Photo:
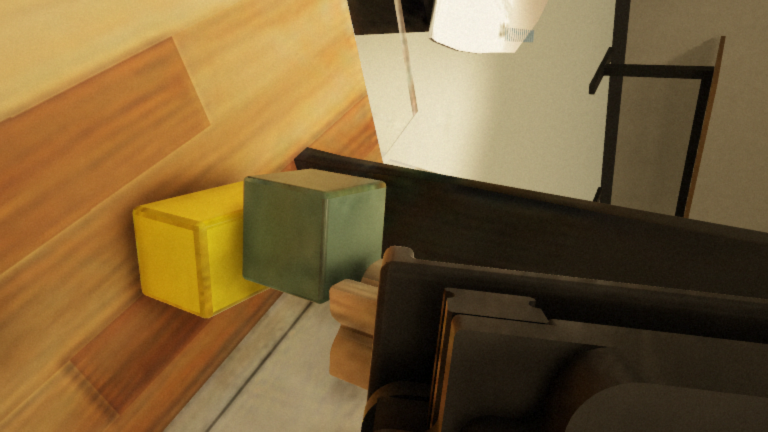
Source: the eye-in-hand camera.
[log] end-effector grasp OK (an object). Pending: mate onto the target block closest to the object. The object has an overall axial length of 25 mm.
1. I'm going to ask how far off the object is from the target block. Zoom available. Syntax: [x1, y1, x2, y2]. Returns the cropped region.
[60, 12, 480, 432]
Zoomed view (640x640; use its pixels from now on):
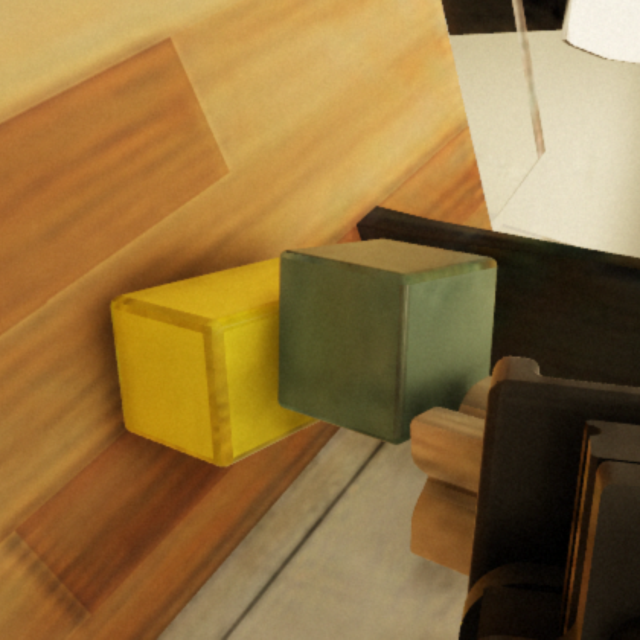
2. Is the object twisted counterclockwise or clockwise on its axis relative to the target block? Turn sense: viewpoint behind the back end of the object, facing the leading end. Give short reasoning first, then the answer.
Across its leading end, its midline runs from (450, 521) to (452, 394)
Matched to the target block, that would run from (447, 524) to (456, 392)
So it's rolled about 5° counterclockwise
Final answer: counterclockwise
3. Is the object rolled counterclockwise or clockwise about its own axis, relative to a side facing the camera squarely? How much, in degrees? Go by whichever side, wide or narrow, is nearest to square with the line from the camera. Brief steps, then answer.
Across its leading end, its midline runs from (450, 521) to (452, 394)
Square to the camera, that would run from (428, 529) to (473, 392)
So it's rolled about 32° counterclockwise
Final answer: counterclockwise, 32°
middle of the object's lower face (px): (451, 459)
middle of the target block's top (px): (452, 347)
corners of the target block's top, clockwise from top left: (406, 275), (500, 258), (489, 404), (398, 449)
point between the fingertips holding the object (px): (533, 452)
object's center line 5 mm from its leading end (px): (475, 467)
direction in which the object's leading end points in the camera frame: [-0.85, -0.18, 0.49]
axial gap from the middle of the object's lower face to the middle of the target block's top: 4.3 mm
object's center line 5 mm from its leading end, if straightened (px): (475, 467)
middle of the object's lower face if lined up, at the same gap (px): (472, 352)
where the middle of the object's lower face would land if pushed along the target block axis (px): (431, 453)
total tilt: 0°
